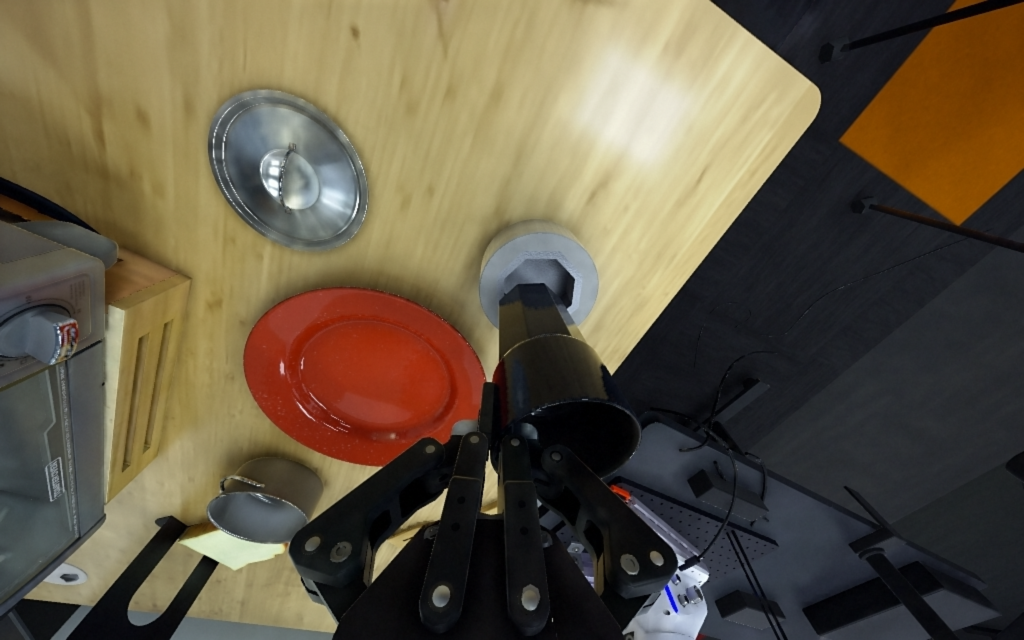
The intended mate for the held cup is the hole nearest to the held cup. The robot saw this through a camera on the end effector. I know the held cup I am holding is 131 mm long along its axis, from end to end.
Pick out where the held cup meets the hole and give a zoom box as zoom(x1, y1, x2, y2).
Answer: zoom(360, 180, 670, 490)
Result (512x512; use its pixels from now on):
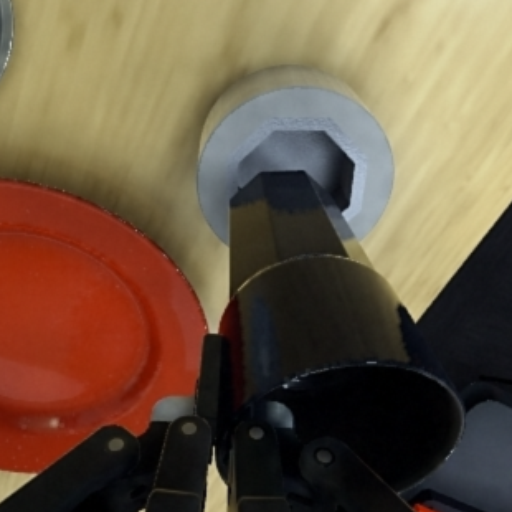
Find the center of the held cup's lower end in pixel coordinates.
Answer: (279, 214)
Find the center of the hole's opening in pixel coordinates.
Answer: (295, 185)
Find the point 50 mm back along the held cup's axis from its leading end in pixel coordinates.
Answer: (296, 278)
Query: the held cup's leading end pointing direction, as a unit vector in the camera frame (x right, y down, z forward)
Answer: [-0.10, -0.57, 0.82]
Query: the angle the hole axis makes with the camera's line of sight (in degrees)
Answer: 26°
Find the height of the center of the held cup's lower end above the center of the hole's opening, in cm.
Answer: 1.67 cm
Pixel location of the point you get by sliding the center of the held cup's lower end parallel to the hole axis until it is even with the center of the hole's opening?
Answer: (276, 199)
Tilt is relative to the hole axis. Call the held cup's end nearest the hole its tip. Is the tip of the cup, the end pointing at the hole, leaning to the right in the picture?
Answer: No
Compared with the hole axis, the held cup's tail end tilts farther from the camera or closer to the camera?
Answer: farther
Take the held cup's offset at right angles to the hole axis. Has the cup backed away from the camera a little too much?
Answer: Yes
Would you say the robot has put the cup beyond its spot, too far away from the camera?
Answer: Yes
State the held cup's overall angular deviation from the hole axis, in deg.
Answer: 6°
